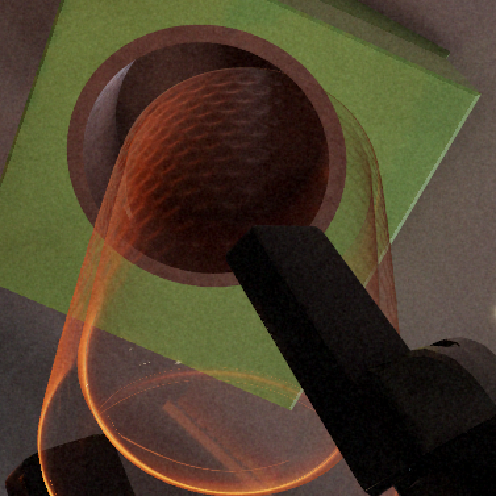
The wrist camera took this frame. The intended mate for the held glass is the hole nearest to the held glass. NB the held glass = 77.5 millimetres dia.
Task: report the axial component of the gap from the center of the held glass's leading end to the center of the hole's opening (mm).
11.6
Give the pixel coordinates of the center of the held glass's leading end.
(247, 189)
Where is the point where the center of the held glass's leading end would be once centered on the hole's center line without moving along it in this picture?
(198, 179)
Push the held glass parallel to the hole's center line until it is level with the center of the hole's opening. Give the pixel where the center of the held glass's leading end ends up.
(250, 174)
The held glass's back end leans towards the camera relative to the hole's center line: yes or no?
no
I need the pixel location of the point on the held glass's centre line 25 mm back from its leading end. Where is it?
(242, 238)
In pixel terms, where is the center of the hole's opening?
(204, 164)
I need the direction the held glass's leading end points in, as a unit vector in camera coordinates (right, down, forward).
[0.06, -0.40, 0.91]
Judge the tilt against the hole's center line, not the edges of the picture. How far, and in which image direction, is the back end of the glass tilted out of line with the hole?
3.1° to the right
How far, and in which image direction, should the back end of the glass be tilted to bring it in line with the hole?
3.1° to the left
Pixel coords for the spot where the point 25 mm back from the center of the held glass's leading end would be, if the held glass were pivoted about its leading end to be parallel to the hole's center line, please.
(239, 229)
